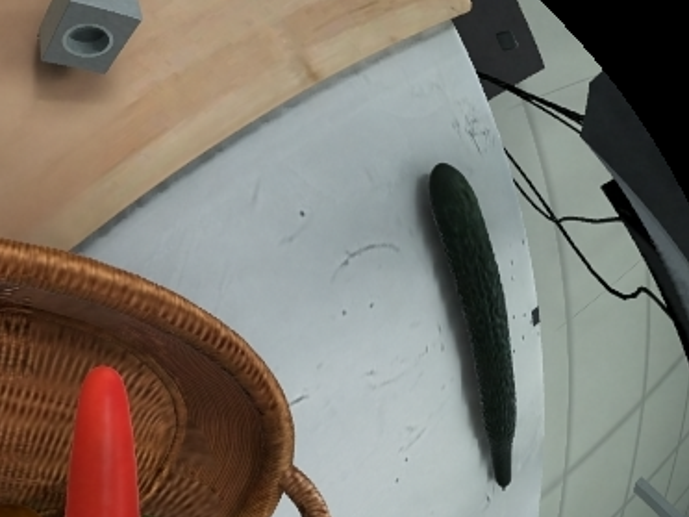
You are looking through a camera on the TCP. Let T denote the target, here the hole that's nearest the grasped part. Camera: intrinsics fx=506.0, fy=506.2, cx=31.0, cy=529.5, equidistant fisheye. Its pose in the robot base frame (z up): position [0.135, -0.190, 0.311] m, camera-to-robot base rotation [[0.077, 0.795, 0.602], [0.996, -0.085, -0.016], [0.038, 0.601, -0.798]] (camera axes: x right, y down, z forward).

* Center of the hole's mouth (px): (87, 40)
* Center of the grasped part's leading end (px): (102, 366)
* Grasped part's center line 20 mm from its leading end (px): (104, 422)
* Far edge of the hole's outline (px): (89, 54)
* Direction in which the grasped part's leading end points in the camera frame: [-0.04, -0.97, -0.25]
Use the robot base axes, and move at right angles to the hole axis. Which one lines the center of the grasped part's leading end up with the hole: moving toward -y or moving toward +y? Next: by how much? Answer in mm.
4 mm +y
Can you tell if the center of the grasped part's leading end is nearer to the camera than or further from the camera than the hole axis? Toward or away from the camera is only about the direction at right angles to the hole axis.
Further
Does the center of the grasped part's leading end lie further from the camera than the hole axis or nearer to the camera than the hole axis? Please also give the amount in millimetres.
6 mm further
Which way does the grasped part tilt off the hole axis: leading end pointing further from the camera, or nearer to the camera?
Nearer
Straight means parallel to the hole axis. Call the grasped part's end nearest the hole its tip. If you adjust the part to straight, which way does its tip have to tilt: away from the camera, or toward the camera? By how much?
Away from the camera, 9 degrees
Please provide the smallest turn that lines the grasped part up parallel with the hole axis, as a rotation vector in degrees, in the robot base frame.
[0, -9, -1]
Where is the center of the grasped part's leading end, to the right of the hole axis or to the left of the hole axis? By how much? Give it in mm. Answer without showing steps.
5 mm left
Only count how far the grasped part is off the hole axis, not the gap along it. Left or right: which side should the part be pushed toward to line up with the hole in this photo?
right
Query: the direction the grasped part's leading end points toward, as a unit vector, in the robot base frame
[-0.92, 0.04, -0.38]
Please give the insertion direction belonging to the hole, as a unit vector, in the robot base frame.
[-0.85, 0.06, -0.52]
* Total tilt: 9 deg
